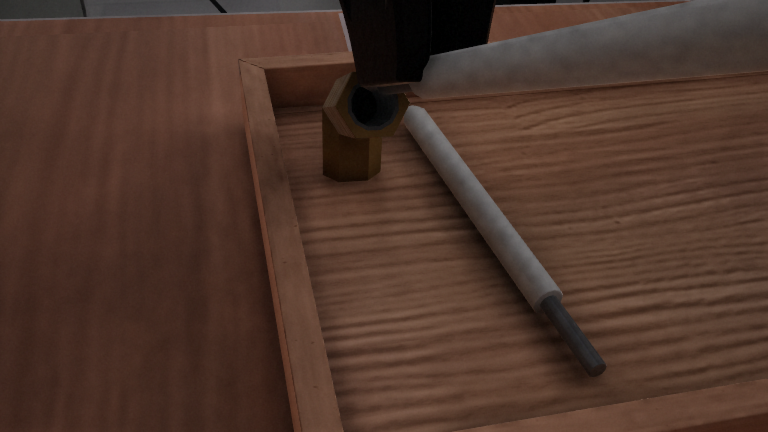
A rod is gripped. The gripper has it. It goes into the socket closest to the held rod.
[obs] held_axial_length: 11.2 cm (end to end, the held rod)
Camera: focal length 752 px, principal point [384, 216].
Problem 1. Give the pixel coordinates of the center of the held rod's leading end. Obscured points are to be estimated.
[385, 84]
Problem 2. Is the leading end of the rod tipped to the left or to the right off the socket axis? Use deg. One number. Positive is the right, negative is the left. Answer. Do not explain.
-12
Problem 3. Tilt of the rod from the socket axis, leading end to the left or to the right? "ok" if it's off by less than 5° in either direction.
left
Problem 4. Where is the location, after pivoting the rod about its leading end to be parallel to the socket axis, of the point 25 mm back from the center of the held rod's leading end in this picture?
[406, 79]
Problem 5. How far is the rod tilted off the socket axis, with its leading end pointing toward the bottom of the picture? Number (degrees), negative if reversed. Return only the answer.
1
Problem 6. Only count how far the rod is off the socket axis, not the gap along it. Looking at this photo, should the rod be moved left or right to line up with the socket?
It should be moved left.
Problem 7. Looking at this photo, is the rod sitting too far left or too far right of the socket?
It's sitting too far right.
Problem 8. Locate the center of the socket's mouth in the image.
[373, 104]
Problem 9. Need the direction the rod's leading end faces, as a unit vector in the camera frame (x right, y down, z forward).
[-0.36, -0.11, 0.93]
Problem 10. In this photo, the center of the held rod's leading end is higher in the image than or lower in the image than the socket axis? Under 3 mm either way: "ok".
higher
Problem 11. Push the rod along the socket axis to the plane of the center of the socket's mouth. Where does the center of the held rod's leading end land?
[384, 84]
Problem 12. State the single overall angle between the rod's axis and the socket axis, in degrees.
12
